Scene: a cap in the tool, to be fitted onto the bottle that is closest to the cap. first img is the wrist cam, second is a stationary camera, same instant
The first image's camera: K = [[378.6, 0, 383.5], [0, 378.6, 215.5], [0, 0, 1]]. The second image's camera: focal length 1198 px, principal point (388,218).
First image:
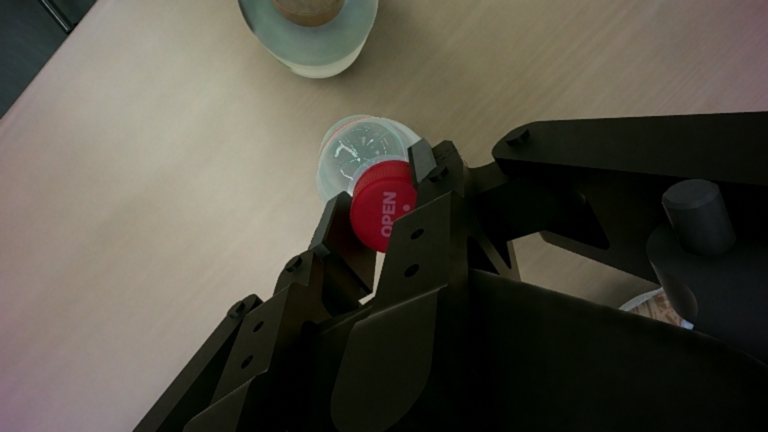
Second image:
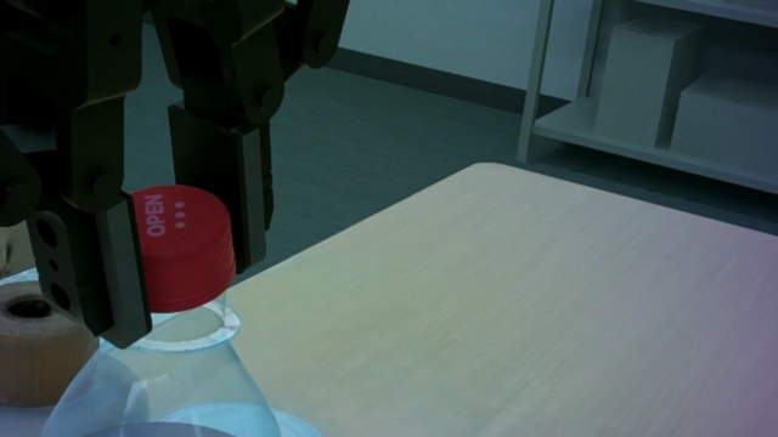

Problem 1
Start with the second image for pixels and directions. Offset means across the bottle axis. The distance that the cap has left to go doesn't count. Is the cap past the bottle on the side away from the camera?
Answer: Yes
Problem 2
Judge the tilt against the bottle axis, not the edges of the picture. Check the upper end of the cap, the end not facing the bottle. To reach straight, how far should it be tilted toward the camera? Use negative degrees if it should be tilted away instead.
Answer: -13°
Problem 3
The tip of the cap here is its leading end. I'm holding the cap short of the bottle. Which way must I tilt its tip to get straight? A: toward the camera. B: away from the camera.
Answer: A
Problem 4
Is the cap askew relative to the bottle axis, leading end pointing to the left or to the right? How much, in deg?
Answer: 7° right
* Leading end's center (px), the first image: (394,199)
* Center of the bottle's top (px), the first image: (389,197)
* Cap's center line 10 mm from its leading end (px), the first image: (394,212)
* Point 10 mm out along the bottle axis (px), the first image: (393,203)
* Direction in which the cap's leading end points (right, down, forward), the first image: [0.02, -0.46, 0.89]
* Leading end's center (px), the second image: (170,272)
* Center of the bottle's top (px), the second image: (169,316)
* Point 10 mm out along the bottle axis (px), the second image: (171,276)
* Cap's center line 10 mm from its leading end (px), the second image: (166,236)
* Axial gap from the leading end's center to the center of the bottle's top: 10 mm
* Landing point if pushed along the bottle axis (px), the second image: (168,313)
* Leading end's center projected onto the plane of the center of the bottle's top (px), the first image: (389,193)
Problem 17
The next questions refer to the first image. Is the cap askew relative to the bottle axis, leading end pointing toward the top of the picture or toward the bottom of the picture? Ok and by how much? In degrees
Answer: 12° up
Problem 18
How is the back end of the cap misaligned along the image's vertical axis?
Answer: Tilted down
